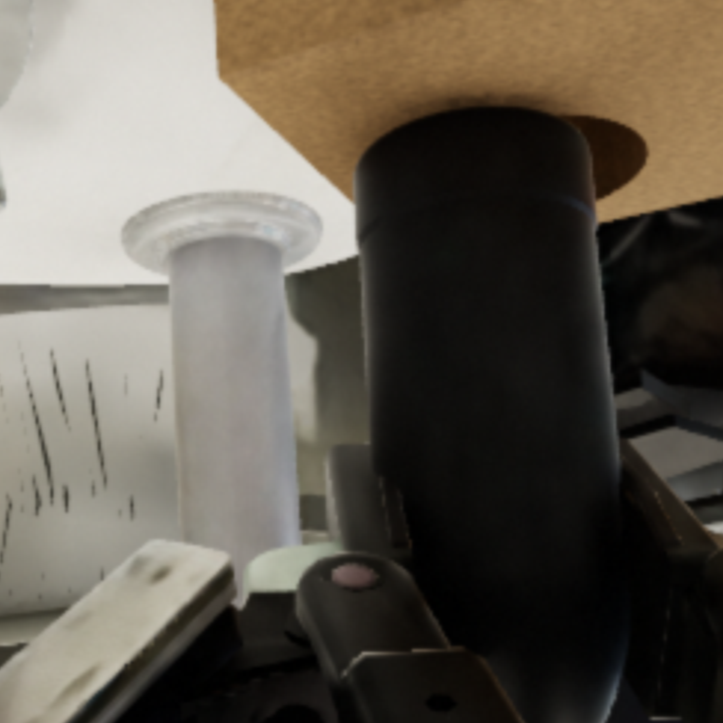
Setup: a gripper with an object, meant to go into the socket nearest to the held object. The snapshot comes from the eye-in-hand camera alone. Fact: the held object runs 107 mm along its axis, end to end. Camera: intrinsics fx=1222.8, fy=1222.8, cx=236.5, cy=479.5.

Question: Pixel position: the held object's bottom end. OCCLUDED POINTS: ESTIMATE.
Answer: (468, 156)

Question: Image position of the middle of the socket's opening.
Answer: (522, 174)

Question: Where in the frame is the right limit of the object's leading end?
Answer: (590, 139)

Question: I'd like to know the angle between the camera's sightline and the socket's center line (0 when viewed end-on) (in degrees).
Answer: 66°

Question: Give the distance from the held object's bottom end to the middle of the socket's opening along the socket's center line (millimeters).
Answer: 0.7 mm

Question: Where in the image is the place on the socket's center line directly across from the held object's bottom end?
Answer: (523, 178)

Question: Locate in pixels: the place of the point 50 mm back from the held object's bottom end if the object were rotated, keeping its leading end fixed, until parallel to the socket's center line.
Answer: (502, 516)

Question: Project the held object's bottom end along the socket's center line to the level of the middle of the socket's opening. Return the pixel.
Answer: (468, 152)

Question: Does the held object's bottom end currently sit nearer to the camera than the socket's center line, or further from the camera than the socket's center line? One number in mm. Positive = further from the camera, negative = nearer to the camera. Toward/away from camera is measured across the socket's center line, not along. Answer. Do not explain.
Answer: -10.0

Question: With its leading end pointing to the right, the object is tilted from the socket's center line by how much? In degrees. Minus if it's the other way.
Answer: 1
